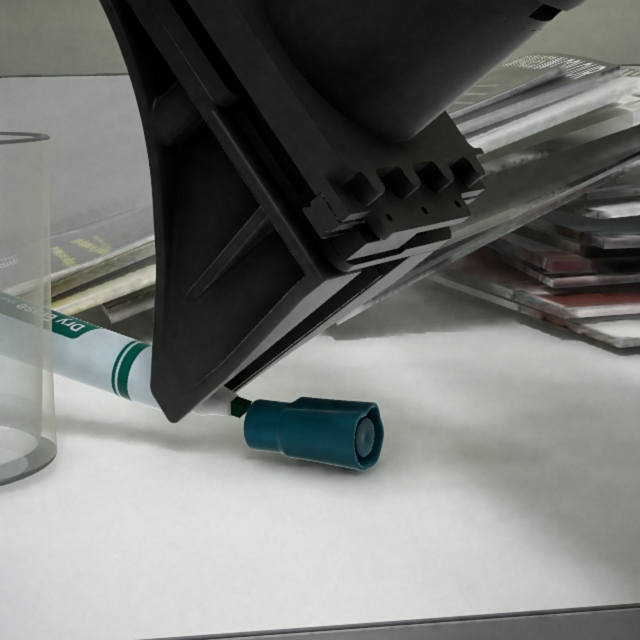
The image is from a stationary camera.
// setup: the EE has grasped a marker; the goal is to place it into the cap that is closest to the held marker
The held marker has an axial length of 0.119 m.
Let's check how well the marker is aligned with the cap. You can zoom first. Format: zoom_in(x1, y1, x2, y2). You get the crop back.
zoom_in(180, 340, 310, 470)
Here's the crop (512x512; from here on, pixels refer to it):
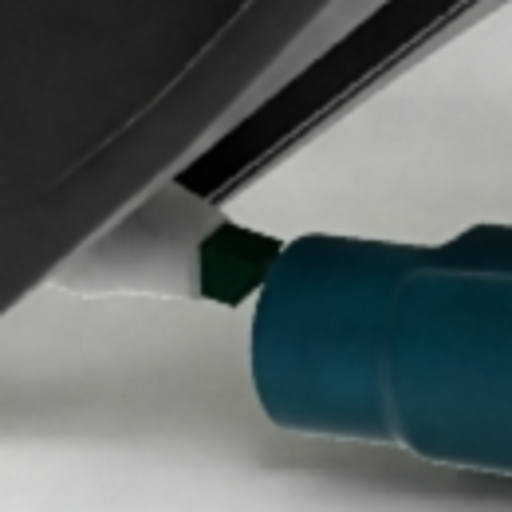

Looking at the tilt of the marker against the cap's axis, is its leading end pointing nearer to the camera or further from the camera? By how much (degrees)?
further, 3 degrees

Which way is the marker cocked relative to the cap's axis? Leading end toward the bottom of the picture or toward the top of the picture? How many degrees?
down, 11 degrees

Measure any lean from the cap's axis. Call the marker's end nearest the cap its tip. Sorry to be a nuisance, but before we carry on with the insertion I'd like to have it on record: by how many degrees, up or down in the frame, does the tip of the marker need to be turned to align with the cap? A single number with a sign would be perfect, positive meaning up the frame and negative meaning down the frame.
+11°
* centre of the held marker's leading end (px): (273, 271)
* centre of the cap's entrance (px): (302, 333)
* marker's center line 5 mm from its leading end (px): (214, 250)

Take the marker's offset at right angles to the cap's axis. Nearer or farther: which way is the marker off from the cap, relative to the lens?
Farther

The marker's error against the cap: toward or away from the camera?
Away
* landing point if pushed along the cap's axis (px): (316, 276)
